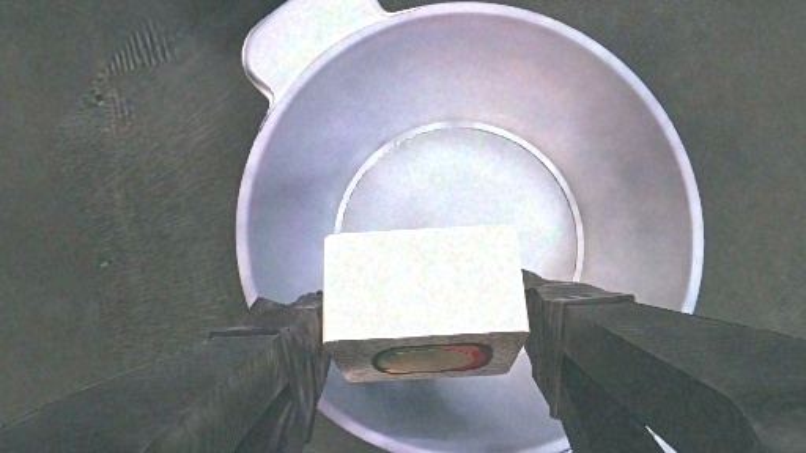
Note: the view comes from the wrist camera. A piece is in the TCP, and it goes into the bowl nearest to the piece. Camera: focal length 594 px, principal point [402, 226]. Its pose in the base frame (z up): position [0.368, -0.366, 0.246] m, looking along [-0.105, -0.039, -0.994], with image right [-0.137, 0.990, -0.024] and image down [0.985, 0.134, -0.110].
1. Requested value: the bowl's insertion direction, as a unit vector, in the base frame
[0.00, 0.00, -1.00]
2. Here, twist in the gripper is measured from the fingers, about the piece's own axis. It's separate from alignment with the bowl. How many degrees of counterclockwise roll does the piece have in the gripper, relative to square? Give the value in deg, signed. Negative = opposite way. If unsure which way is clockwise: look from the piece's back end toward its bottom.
-1.0
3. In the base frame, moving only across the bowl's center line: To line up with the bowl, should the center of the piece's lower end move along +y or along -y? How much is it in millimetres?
+y, 8 mm
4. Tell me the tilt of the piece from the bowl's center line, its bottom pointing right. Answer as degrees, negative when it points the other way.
1.1
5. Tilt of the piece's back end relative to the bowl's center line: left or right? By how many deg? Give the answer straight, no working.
Left, 1.1°
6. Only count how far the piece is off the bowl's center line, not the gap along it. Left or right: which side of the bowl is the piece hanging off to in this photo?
left
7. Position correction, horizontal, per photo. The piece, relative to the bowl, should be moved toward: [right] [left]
Right
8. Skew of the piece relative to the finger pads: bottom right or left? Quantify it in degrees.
Right, 0.1°
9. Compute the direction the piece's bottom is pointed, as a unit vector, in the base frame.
[0.33, 0.07, -0.94]
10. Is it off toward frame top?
No
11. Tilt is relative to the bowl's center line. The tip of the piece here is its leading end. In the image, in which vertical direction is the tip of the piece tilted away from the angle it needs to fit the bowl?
Down
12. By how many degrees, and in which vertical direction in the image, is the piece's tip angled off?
19.6° down
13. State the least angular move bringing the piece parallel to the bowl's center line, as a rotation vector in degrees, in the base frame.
[-4, 19, 0]
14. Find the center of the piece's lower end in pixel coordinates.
[424, 334]
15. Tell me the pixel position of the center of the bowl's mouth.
[468, 225]
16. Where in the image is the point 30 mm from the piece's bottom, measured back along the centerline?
[423, 292]
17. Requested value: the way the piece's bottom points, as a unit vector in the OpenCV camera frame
[0.04, 0.44, 0.90]
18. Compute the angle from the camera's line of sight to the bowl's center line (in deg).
8.1°
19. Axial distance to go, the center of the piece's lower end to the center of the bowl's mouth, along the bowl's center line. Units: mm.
Hard to tell when looking along the axis: roughly 1 to 18 mm. A side view would settle it.
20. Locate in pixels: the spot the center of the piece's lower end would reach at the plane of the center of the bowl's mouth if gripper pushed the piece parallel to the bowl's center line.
[424, 332]
